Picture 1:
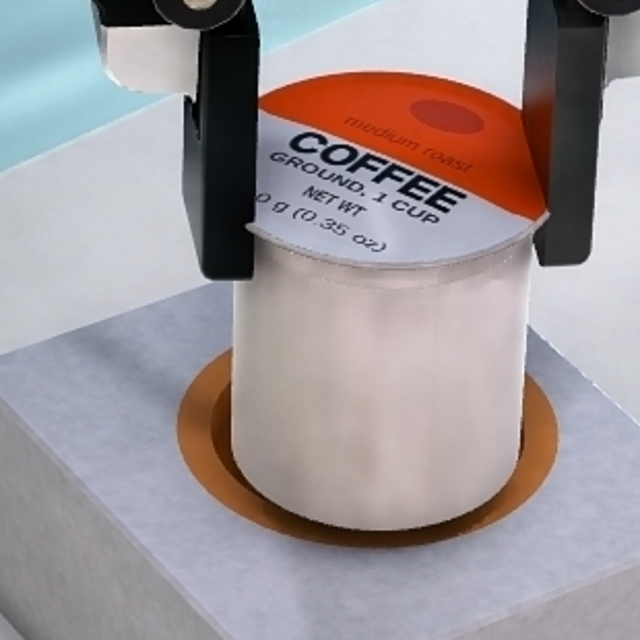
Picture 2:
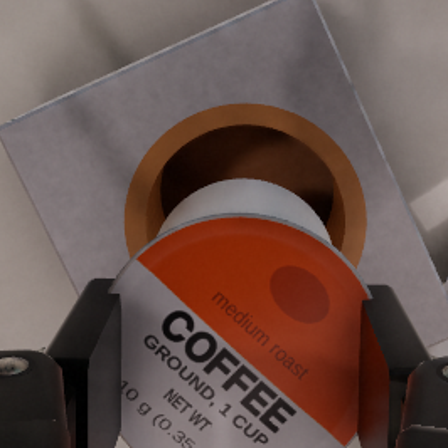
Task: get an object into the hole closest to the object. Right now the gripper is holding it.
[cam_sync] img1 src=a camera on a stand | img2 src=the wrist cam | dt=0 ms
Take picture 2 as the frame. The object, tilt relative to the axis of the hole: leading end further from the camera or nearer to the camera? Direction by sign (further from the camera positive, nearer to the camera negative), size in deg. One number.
+1.0
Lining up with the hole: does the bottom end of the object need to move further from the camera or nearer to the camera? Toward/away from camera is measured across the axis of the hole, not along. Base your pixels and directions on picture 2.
Nearer
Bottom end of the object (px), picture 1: [375, 448]
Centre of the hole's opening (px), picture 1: [367, 428]
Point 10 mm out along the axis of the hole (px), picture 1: [370, 369]
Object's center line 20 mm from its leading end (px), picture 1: [380, 325]
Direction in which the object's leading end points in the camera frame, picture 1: [-0.06, 0.81, 0.58]
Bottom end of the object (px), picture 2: [243, 267]
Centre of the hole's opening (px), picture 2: [245, 223]
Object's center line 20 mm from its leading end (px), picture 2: [241, 300]
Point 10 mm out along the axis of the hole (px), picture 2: [244, 236]
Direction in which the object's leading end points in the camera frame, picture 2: [-0.01, -0.09, 1.00]
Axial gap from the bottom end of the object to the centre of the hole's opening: 3.2 mm
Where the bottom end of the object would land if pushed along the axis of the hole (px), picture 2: [243, 262]
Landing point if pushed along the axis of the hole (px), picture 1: [374, 468]
